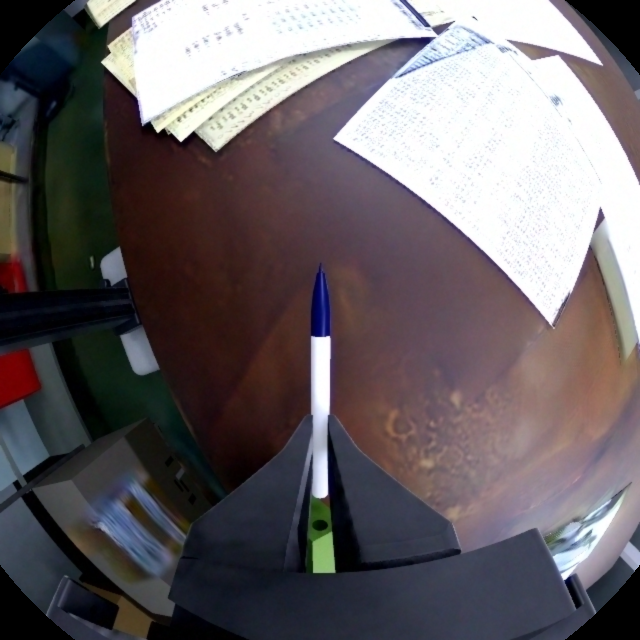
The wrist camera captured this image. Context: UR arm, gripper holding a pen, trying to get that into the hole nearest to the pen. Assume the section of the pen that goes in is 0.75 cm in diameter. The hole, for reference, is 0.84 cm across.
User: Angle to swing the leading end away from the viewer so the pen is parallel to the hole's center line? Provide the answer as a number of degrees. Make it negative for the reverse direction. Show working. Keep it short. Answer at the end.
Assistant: Leading end at [320, 493]
50 mm back along its center line: [320, 404]
If it were straight, that would be at [320, 404]
The difference has a component of 0.5 px toward the viewer
At about 0.97 px/mm, that's 0.5 / 0.97 = 0.5 mm
Its rear end leans asin(0.5 / 50) = 1° that way, so its leading end points away from the viewer
Answer: -1
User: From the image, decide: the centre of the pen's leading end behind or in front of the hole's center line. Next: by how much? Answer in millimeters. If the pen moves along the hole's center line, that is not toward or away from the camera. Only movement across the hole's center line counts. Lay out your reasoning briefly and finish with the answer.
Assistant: Leading end at [320, 493], hole at [319, 525]
Gap along the axis ≈ 23.5 mm
Pushed straight in, it lands at [319, 523]
Its miss has a component of 2.1 px away from the viewer
Scale that way ≈ 1.3 px/mm
Offset = 2.1 / 1.3 = 1.6 mm
Answer: 1.6 mm behind
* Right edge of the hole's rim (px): [327, 525]
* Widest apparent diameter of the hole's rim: 16 px
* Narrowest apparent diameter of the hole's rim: 11 px
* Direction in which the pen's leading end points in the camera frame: [0.00, 0.99, 0.13]
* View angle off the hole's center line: 41°
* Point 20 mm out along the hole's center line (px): [320, 500]
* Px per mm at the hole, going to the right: 1.9
